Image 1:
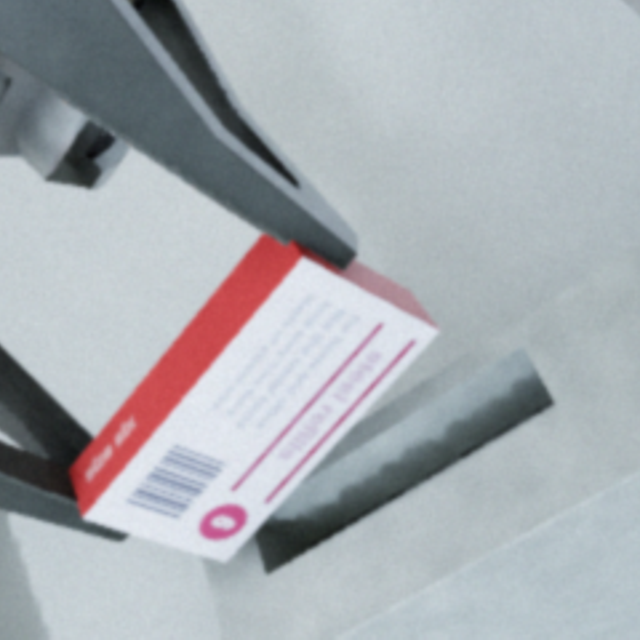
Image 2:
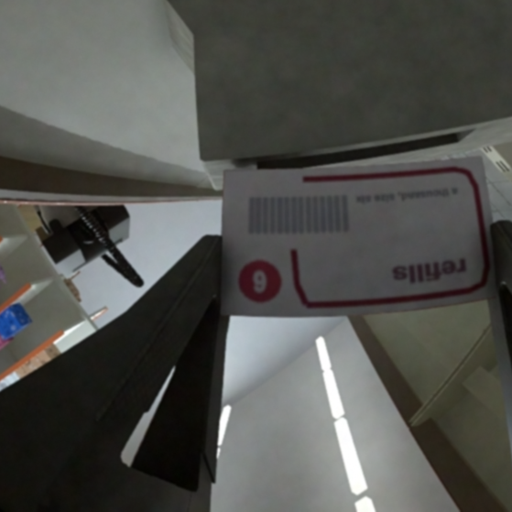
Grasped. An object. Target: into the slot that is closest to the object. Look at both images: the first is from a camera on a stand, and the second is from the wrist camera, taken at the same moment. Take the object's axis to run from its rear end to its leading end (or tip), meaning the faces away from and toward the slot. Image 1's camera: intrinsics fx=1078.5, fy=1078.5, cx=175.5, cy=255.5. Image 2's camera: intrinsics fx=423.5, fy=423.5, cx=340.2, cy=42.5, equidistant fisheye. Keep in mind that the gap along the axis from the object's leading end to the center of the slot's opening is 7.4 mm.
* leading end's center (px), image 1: (316, 430)
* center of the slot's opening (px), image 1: (389, 464)
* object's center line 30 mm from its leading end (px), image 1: (202, 382)
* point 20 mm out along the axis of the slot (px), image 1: (332, 429)
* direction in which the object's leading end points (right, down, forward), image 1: [0.76, 0.37, 0.53]
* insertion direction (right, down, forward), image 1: [0.64, 0.44, 0.63]
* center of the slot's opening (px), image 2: (370, 153)
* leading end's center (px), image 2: (354, 172)
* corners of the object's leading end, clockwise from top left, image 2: (223, 168), (482, 155), (468, 169), (235, 182)
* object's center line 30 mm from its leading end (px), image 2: (361, 288)
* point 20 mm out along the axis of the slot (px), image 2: (385, 218)
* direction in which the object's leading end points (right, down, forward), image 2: [-0.05, -0.83, 0.55]
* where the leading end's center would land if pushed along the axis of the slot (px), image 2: (348, 146)
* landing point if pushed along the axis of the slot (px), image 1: (336, 442)

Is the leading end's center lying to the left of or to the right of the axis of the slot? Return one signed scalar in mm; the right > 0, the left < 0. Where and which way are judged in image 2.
-6

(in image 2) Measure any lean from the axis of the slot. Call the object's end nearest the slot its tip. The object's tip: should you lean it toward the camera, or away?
toward

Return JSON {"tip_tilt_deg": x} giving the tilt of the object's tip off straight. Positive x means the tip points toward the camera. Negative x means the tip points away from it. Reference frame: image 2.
{"tip_tilt_deg": -5}

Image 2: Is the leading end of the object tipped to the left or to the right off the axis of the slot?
right

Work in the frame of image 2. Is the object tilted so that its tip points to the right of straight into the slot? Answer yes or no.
yes

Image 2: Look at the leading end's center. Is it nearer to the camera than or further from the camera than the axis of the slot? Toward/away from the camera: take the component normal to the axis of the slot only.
nearer

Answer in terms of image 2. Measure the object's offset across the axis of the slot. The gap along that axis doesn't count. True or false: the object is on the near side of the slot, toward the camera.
True

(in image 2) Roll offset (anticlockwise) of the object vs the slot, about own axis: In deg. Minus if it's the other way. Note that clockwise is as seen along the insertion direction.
+10

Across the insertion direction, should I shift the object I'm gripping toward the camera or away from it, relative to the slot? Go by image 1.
I should shift it toward the camera.

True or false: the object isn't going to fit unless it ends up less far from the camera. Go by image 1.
True
